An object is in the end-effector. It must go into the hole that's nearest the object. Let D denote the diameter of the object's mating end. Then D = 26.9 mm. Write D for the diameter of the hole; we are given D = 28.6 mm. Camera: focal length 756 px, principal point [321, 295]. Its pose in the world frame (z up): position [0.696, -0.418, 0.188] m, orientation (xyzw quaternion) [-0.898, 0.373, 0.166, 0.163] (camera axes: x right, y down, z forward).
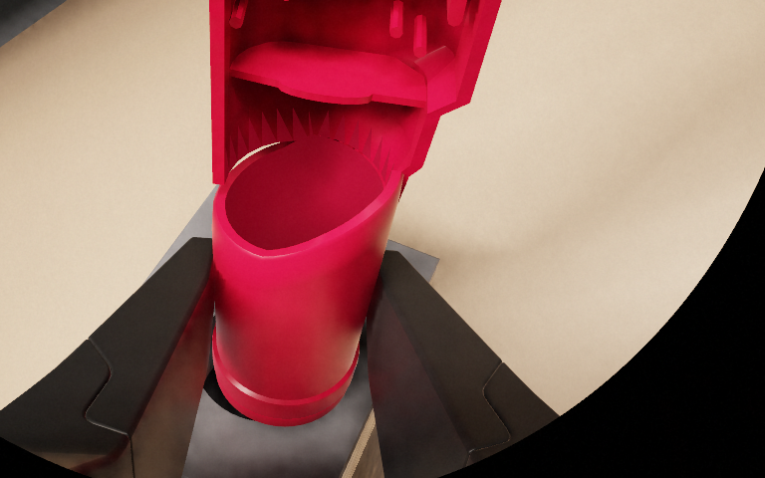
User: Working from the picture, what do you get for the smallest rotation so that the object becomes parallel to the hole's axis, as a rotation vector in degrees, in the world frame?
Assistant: [0, -1, 0]
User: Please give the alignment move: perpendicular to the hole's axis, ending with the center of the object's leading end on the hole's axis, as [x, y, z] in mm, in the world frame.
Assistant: [-0.4, 3.9, 0.3]
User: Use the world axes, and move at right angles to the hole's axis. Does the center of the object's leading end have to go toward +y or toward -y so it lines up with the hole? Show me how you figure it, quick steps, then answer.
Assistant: Move to the right ≈ -2.9 mm, along [0.61, -0.63, -0.48]
Move further from the camera ≈ 2.7 mm, along [0.50, 0.77, -0.39]
y: -2.9 × -0.63 + 2.7 × 0.77 = 3.9 mm
Final answer: +y
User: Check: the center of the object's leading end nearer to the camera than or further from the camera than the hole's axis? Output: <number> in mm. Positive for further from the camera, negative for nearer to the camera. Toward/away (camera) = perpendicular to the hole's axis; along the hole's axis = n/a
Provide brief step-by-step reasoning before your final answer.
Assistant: Leading end at [283, 366], hole at [269, 355]
Gap along the axis ≈ 0.6 mm
Pushed straight in, it lands at [283, 368]
Its miss has a component of 12.0 px nearer to the camera
Scale that way ≈ 4.45 px/mm
Offset = 12.0 / 4.45 = 2.7 mm
Final answer: -2.7
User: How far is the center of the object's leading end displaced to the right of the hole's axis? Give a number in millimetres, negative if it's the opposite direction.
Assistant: 2.9
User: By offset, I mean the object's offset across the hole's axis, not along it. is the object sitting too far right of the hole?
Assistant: yes
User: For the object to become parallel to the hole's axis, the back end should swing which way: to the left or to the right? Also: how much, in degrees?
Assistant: 1° left
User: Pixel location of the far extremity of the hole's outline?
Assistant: [273, 295]
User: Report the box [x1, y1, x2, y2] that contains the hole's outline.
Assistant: [194, 295, 341, 422]
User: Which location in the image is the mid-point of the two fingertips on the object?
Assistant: [284, 269]
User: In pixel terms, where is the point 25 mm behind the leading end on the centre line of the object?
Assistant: [292, 289]
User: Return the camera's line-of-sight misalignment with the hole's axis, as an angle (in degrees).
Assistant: 31
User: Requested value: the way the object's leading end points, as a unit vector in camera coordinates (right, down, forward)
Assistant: [-0.10, 0.59, 0.80]
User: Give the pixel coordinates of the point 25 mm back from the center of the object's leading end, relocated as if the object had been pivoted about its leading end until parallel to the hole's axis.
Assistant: [289, 290]
